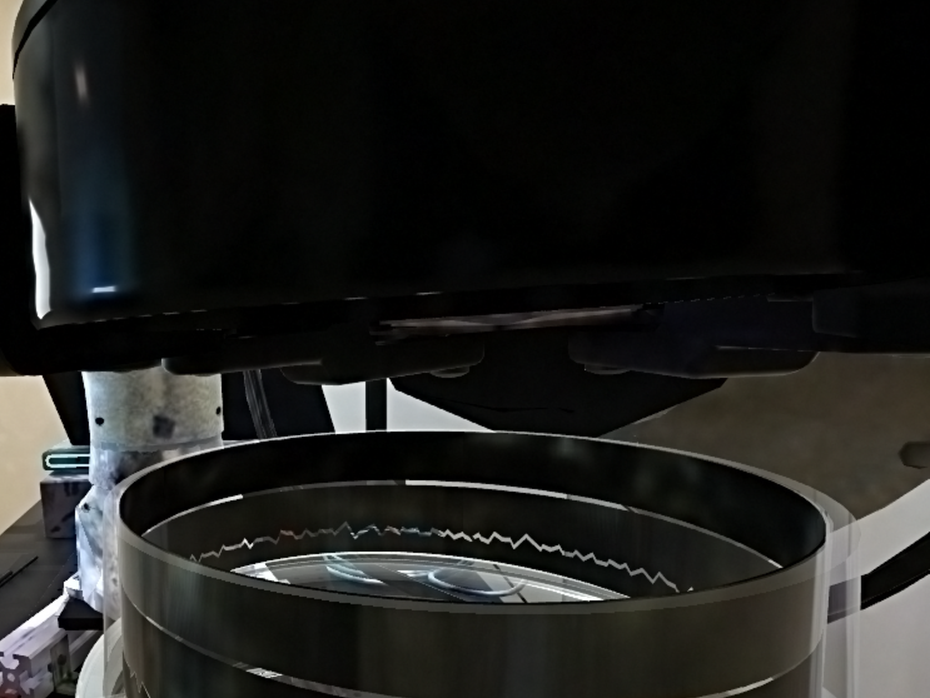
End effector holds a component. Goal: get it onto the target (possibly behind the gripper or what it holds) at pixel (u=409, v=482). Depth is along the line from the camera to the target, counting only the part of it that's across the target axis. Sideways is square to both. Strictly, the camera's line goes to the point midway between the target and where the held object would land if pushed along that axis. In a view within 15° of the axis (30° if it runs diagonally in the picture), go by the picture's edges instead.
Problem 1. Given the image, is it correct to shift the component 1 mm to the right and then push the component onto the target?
No. Tilt the component's rear end 2° nearer to the camera, pivoting on its lower end. Then make that move, and push it straight on.
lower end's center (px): [394, 313]
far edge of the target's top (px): [406, 428]
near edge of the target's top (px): [414, 612]
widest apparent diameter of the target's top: 764 px
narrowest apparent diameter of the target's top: 187 px
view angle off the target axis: 76°
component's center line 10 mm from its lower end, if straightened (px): [393, 174]
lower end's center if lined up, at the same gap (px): [408, 312]
